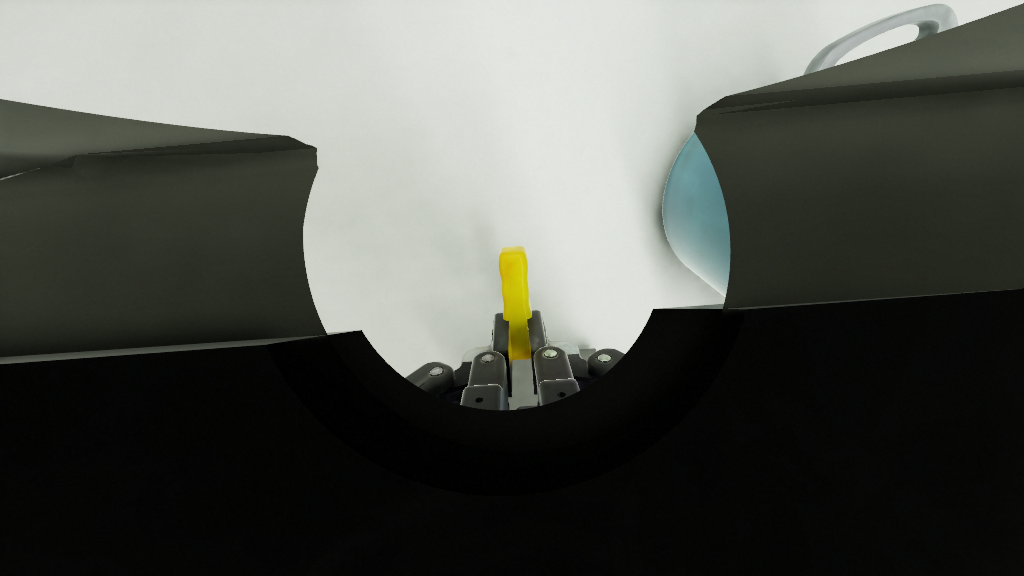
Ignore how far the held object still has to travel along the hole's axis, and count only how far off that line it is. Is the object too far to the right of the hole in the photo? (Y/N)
N
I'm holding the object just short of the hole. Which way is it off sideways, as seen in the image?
Left.
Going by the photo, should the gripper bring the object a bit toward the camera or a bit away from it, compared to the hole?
A bit toward the camera, 3.5 mm.
